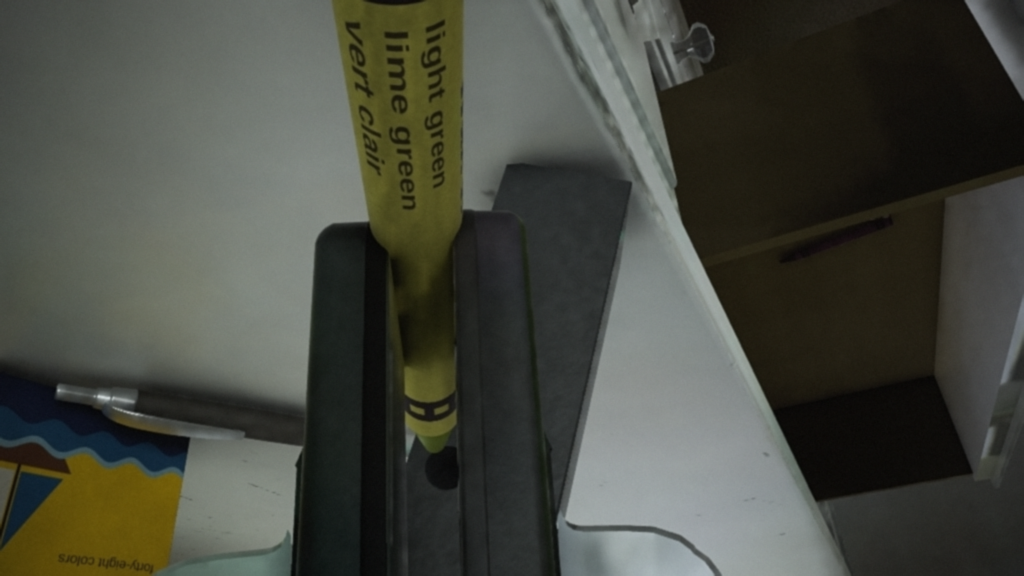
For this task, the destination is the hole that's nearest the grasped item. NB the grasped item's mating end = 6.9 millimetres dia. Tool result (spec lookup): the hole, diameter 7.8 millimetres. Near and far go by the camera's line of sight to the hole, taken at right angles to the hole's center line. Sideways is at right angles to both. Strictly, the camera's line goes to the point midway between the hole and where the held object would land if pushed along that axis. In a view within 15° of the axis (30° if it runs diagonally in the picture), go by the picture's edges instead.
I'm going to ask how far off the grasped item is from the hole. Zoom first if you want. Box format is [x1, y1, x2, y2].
[350, 336, 590, 576]
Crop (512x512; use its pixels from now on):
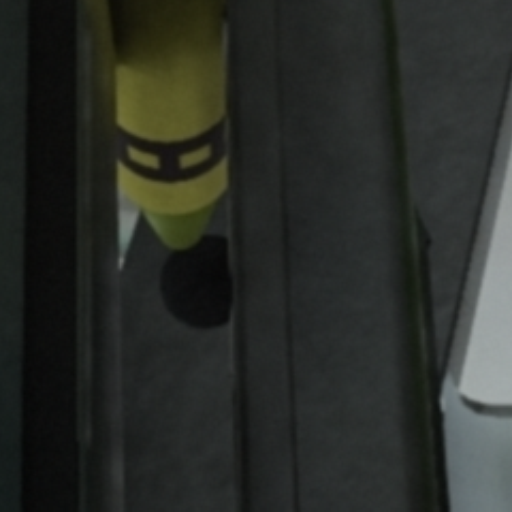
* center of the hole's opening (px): (207,280)
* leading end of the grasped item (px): (181,230)
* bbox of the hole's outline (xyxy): [160, 234, 254, 328]
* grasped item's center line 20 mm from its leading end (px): (171,112)
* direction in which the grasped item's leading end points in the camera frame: [-0.06, 0.53, 0.85]
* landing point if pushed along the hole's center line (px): (217,321)
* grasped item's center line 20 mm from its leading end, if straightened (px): (135,116)
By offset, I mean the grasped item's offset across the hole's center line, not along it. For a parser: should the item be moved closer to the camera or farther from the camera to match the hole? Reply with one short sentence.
It should be moved farther from the camera.
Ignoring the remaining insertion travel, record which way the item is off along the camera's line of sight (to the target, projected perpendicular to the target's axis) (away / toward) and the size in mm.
Toward, 3.5 mm
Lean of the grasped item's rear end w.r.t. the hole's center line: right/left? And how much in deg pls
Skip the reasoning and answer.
6° right
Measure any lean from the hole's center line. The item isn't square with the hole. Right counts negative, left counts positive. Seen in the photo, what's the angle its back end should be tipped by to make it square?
6°
